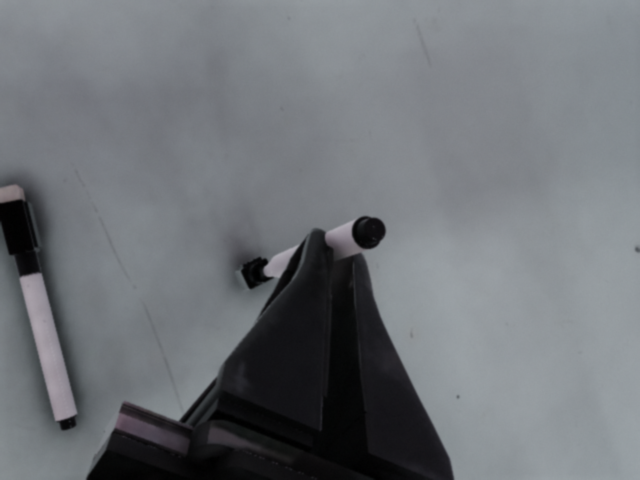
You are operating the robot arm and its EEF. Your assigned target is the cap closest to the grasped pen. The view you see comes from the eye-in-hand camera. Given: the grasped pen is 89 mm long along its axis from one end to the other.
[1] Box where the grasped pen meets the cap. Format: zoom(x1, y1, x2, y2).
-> zoom(210, 230, 310, 330)
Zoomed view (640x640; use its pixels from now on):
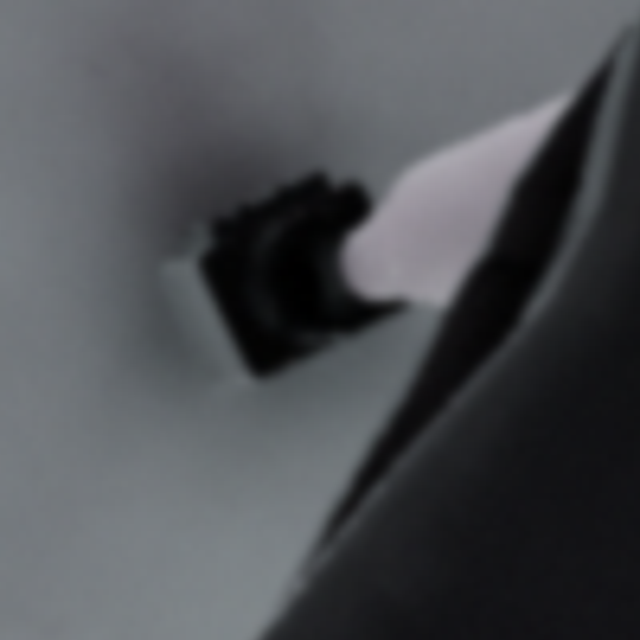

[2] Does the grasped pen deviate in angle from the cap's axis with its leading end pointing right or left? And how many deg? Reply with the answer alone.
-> 9° left

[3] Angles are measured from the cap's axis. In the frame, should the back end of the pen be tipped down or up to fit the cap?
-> down

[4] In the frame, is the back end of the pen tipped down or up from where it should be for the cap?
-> up

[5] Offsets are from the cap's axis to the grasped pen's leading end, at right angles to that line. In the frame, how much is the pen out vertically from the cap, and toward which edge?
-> 1.6 mm, toward the bottom edge

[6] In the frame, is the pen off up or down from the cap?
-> down

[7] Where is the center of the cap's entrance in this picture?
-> (331, 271)

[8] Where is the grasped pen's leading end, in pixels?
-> (350, 272)

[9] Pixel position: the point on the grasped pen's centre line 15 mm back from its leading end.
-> (433, 239)

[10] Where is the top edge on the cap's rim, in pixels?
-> (331, 219)

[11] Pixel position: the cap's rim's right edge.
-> (383, 272)

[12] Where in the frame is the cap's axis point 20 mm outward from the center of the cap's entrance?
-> (382, 255)

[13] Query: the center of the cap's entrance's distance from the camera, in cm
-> 25.9 cm

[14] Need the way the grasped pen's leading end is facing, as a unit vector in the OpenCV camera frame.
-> [-0.42, 0.18, 0.89]

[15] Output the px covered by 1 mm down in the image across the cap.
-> 14.1

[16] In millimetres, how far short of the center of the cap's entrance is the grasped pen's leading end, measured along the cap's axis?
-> Unclear from nearly end-on: probably 5 to 32 mm. A side view would help.

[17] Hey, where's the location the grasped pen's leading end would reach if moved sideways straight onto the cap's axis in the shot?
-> (400, 248)

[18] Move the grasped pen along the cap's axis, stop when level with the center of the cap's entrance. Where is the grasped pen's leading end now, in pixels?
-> (285, 293)
